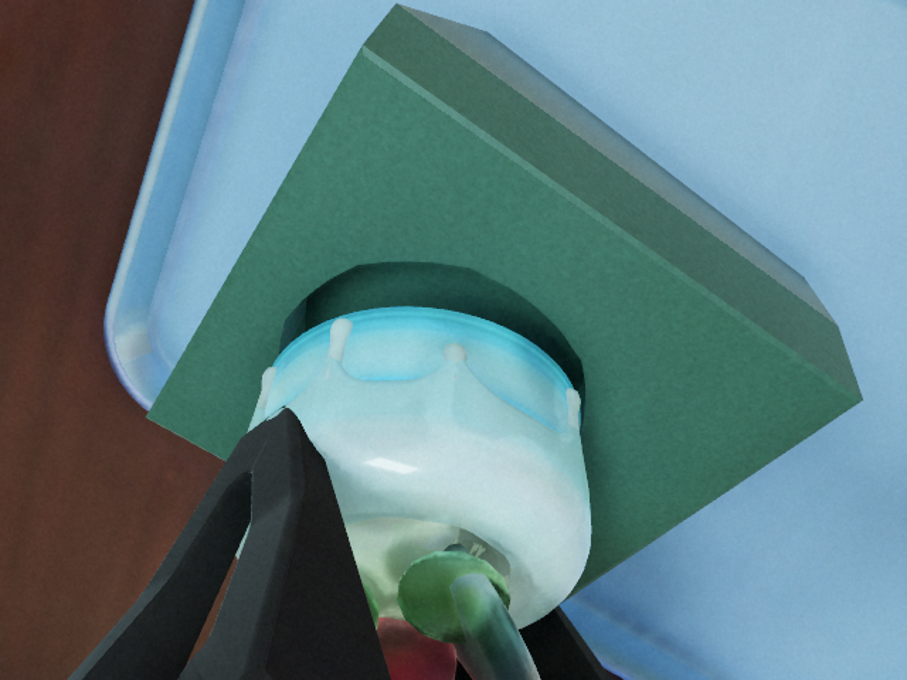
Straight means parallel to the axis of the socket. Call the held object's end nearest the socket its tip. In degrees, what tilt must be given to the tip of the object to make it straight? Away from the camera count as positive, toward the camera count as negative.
+6°

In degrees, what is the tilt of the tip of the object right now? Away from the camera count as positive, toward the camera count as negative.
-6°

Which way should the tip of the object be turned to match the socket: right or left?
Right

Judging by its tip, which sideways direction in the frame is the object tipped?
Left

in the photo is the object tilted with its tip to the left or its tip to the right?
left
